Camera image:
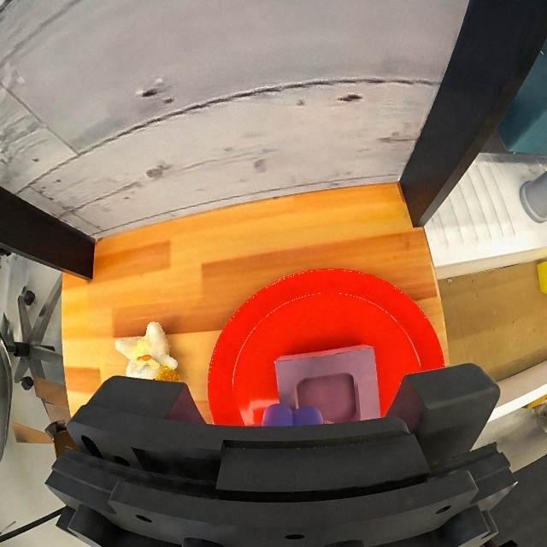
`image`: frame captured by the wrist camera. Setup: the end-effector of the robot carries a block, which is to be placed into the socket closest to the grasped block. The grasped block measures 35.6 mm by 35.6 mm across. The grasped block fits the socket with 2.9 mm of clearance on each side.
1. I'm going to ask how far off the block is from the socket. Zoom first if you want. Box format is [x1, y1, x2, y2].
[200, 287, 460, 547]
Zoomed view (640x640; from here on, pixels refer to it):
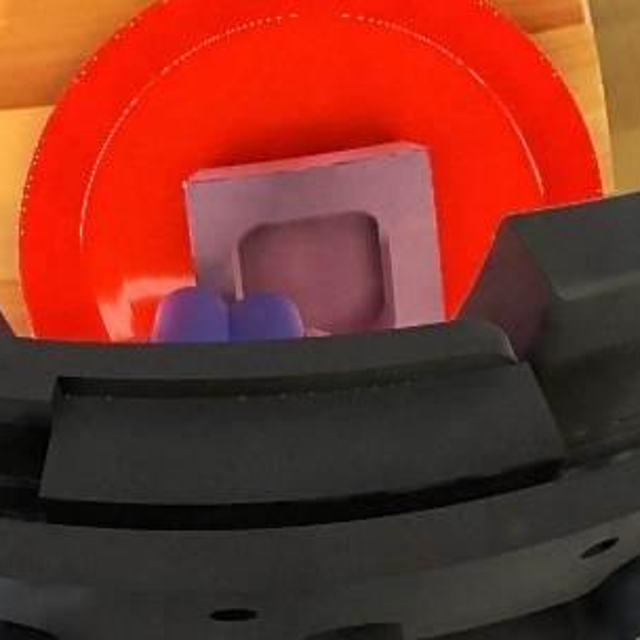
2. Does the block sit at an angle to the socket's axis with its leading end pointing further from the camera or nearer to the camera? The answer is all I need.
nearer
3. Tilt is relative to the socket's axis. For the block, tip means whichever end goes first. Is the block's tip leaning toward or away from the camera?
It's leaning toward the camera.
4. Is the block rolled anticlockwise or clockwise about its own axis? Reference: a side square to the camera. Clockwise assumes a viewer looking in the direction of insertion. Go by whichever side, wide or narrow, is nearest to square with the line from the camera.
clockwise
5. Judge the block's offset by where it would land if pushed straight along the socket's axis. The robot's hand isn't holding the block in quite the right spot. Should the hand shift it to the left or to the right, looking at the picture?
It should shift it to the right.
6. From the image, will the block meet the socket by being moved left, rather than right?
No
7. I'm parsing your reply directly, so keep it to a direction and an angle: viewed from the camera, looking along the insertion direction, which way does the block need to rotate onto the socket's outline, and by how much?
counterclockwise 13°
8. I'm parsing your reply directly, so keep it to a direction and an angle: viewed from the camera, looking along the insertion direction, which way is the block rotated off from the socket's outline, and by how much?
clockwise 13°
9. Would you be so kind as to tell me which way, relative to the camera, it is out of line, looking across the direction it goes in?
Away from the camera
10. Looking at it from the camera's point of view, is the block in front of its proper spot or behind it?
behind
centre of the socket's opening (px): (315, 291)
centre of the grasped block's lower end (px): (224, 350)
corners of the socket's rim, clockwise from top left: (228, 226), (385, 204), (398, 349), (245, 370)
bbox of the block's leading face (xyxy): [149, 282, 303, 411]
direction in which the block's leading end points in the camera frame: [0.05, 0.11, 0.99]
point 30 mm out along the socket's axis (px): (321, 326)
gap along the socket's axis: 9.6 mm
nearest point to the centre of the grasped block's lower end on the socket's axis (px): (317, 301)
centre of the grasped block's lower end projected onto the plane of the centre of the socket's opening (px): (227, 338)
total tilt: 8°
